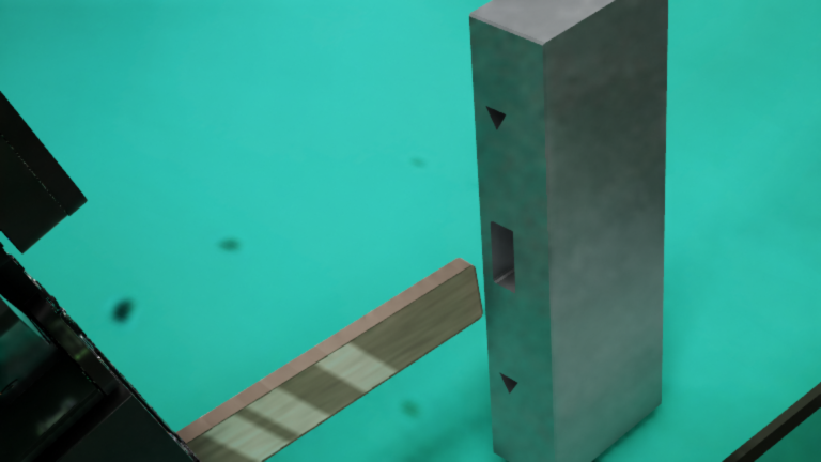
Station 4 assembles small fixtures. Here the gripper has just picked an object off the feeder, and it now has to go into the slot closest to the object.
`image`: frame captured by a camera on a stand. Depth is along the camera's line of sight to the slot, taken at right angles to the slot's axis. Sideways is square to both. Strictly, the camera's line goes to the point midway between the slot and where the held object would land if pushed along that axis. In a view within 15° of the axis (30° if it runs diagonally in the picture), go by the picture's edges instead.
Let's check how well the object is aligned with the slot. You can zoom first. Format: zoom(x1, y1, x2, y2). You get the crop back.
zoom(230, 90, 550, 410)
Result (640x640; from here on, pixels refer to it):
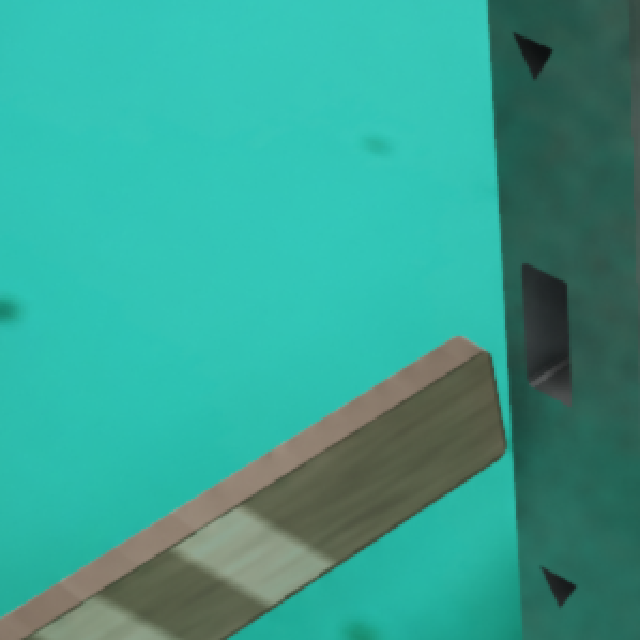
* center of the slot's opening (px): [546, 334]
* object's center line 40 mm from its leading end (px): [199, 573]
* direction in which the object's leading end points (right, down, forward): [0.78, -0.47, 0.41]
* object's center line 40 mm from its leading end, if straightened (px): [229, 570]
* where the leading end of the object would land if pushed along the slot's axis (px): [518, 368]

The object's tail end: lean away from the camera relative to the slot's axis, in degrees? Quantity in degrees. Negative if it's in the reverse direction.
9.4

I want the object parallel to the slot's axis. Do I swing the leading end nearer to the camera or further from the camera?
further

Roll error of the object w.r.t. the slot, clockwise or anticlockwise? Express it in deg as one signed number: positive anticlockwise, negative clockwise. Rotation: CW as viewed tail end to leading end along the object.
4.1

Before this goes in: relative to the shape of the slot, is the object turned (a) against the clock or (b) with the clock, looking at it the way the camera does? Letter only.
a

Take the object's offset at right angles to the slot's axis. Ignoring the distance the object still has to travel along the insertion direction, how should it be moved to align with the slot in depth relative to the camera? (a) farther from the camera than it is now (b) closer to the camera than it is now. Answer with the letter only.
b

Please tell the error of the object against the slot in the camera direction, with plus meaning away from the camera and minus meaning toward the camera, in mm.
+8.1 mm
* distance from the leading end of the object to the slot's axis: 8.2 mm
